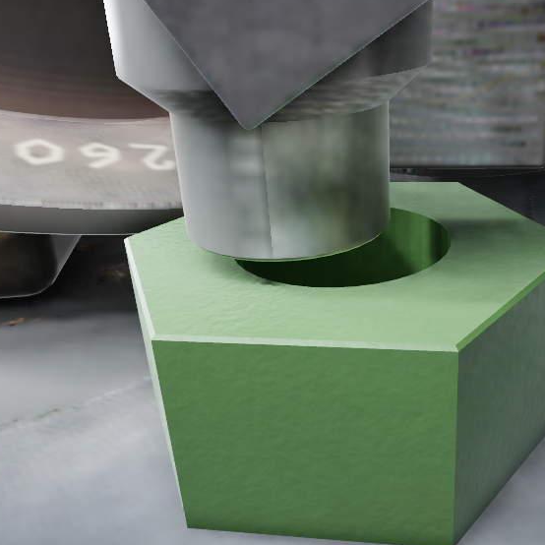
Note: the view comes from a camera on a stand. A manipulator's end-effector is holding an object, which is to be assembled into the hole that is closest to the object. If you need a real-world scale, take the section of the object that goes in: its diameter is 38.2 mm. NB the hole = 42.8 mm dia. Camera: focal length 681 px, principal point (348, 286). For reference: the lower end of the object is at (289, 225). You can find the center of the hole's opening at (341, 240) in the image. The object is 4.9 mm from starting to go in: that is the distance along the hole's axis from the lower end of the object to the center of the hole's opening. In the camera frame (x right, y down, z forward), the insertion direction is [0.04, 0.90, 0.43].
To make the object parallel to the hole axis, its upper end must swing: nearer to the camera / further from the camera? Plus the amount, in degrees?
1 deg nearer
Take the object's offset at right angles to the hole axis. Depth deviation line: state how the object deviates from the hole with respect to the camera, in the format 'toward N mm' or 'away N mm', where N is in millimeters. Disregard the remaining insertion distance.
toward 2.7 mm
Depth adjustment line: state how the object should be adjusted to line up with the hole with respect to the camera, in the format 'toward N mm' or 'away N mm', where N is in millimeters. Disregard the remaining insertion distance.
away 2.7 mm
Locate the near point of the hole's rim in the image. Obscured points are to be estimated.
(348, 287)
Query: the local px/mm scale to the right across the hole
5.1
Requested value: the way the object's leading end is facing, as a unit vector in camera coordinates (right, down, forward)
[0.04, 0.91, 0.41]
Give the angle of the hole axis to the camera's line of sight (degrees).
68
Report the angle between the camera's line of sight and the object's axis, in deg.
71
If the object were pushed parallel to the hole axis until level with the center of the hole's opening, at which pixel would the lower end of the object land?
(291, 248)
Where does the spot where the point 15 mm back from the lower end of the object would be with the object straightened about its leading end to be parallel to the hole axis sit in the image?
(282, 147)
